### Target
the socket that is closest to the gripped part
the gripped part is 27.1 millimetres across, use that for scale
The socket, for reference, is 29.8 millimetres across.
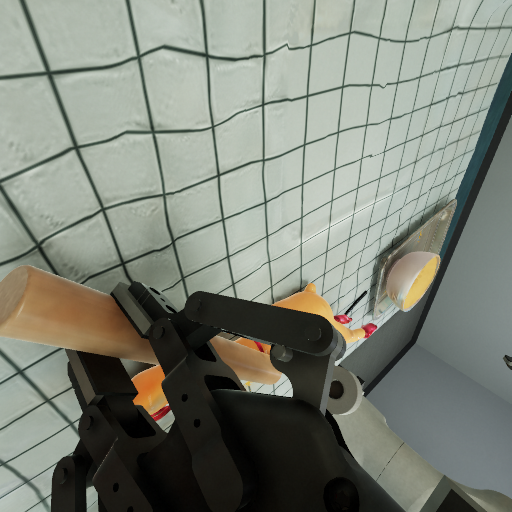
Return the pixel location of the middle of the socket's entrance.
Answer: (334, 389)

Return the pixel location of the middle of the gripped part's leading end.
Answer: (270, 370)

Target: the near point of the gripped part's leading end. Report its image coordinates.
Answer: (282, 373)

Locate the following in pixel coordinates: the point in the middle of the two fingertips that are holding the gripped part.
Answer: (113, 325)

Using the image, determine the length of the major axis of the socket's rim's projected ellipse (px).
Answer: 20 px

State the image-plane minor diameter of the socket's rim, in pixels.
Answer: 18 px

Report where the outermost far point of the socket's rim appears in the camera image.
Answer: (325, 386)

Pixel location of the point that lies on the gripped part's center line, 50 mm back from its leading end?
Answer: (246, 363)

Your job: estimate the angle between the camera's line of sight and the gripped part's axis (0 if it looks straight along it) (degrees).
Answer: 25°

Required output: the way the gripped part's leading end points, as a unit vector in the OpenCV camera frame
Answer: [0.45, 0.42, 0.78]

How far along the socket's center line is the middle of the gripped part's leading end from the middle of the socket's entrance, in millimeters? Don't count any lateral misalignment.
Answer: Unclear from this far: roughly 207 to 261 mm. A closer look would settle it.

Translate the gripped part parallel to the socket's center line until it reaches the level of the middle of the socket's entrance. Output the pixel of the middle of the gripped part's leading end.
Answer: (335, 388)

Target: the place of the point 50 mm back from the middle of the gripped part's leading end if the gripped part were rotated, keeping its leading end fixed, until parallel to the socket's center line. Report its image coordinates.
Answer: (244, 363)

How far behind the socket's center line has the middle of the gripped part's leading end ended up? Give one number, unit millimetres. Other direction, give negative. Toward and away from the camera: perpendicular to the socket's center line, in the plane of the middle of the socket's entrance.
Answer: -2.1

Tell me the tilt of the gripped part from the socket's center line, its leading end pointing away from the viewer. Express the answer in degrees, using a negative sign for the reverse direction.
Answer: 3

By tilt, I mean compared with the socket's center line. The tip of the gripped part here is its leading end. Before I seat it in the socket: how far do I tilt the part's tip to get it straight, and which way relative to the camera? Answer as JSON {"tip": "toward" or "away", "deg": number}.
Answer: {"tip": "toward", "deg": 3}
